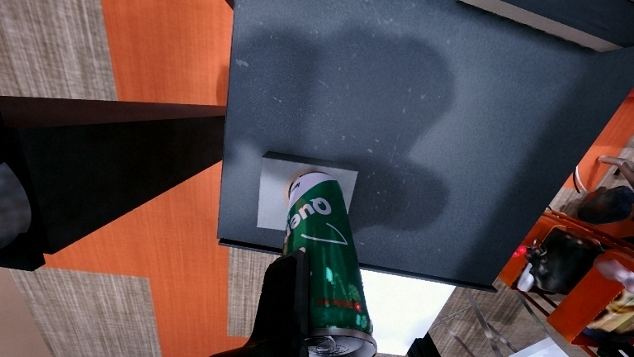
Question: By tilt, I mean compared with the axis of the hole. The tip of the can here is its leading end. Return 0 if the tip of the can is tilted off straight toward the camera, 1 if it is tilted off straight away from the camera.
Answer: 0
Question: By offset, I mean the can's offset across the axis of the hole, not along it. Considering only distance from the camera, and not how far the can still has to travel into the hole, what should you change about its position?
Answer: Move it farther from the camera
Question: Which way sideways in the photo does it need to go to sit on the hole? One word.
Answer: left
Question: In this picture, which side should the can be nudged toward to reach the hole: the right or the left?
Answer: It should be nudged toward the left.
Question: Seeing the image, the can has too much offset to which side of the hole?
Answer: The right
